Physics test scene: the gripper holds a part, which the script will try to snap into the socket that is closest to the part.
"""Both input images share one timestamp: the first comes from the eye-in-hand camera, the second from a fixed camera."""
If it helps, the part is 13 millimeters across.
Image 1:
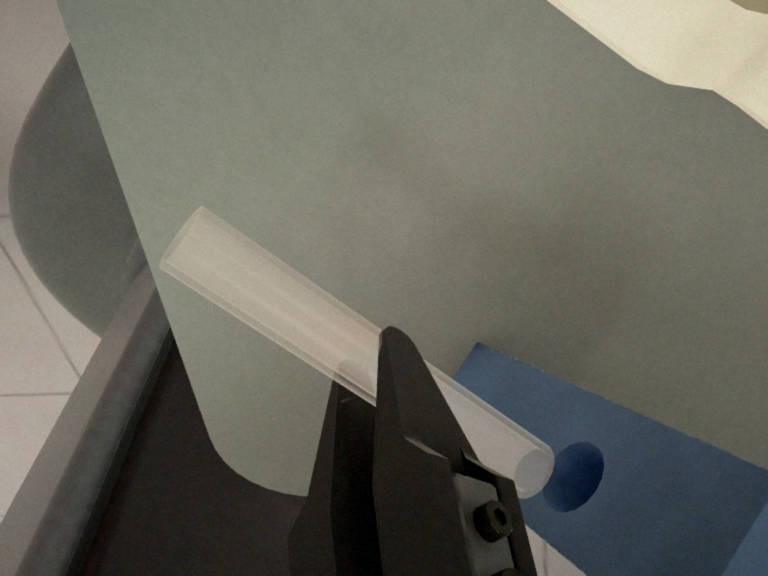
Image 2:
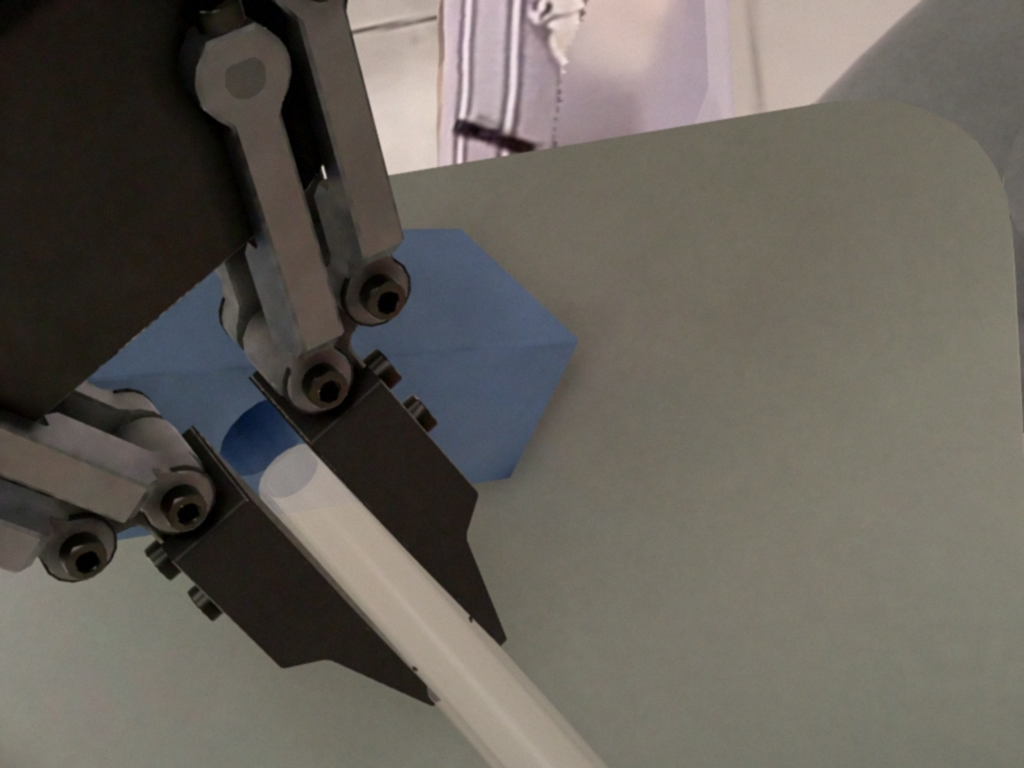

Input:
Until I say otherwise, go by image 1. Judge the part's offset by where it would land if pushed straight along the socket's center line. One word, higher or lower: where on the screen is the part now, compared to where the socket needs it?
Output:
lower
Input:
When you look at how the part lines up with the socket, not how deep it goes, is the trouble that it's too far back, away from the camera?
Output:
No
